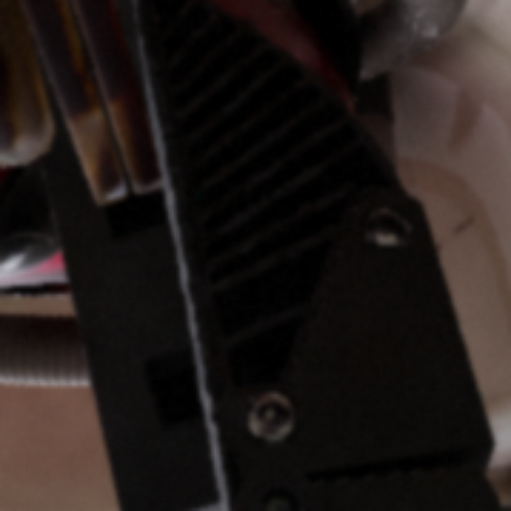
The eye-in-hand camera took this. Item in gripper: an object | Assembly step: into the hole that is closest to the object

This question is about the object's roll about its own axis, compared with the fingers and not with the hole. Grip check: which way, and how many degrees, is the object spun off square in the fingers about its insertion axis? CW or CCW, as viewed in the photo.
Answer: CCW 7°
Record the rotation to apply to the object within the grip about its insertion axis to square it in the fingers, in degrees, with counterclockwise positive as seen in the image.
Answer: -7°
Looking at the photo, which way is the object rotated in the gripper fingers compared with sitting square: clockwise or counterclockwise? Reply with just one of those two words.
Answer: counterclockwise
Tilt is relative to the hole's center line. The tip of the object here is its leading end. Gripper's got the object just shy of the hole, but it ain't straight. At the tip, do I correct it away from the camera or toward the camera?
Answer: Away
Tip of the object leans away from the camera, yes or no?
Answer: No
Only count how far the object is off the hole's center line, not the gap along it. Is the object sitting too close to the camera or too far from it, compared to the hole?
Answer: Too close
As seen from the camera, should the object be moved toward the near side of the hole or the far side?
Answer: far
